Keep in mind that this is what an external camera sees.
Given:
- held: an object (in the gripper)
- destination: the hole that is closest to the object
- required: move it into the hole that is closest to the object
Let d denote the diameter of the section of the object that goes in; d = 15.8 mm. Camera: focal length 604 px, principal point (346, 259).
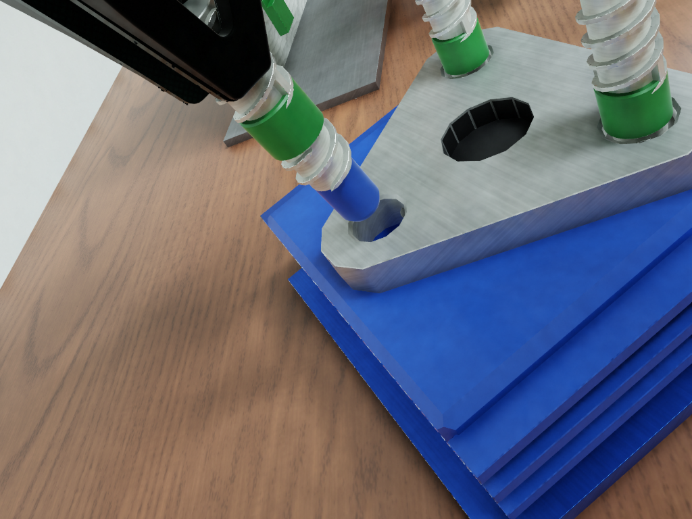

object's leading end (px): (363, 206)
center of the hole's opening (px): (376, 217)
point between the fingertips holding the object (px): (228, 84)
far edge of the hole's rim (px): (366, 202)
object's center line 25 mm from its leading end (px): (323, 162)
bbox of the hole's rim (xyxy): [349, 195, 405, 241]
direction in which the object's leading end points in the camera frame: [0.54, 0.50, 0.68]
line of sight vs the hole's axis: 53°
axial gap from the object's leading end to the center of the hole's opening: 10.0 mm
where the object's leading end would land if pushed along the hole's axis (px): (376, 225)
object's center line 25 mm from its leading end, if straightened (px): (329, 153)

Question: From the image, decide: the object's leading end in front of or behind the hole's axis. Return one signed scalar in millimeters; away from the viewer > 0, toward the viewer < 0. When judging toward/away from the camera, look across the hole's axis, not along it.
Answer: -3.9

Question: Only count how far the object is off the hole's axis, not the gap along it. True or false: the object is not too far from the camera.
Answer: True

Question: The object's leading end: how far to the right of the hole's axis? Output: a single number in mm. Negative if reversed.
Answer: -1.6

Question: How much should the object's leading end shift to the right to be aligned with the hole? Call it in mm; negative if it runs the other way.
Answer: 1.6

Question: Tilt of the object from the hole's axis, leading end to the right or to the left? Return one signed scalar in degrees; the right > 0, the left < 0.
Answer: 8

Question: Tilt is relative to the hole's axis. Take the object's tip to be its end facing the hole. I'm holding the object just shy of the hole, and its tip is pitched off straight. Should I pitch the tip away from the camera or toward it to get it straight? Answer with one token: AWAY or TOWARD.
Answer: TOWARD

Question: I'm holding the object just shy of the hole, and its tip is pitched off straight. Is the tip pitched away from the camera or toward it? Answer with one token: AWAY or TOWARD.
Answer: AWAY
